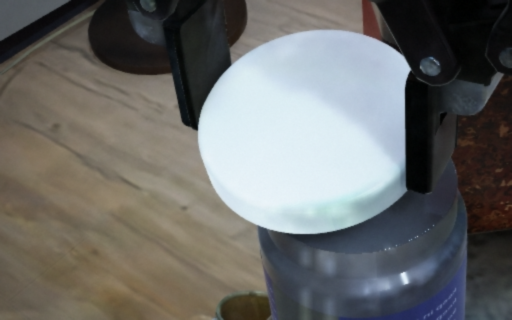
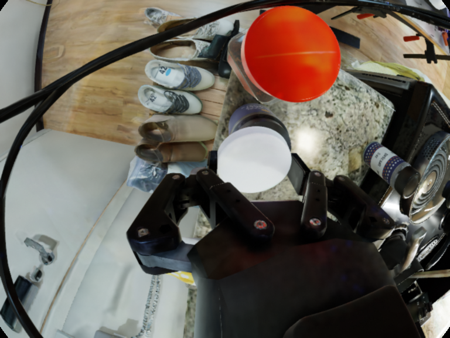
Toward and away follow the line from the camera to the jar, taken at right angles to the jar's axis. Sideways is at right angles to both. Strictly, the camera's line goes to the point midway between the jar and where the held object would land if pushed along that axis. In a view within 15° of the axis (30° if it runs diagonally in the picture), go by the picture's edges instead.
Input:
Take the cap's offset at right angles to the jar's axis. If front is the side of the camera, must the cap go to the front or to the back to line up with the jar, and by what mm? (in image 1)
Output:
To the front, 3.4 mm.

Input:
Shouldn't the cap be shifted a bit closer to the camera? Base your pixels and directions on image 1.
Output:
Yes

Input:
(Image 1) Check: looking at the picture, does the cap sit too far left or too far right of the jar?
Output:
Too far left

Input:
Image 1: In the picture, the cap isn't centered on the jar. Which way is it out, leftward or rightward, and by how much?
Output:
Leftward, 11.2 mm

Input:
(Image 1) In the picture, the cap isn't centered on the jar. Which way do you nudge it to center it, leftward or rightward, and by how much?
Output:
Rightward, 11.2 mm

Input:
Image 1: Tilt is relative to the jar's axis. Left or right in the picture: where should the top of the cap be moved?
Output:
Right

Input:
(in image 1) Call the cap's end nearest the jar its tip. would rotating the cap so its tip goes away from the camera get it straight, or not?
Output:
no

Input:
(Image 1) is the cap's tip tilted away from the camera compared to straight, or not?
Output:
yes
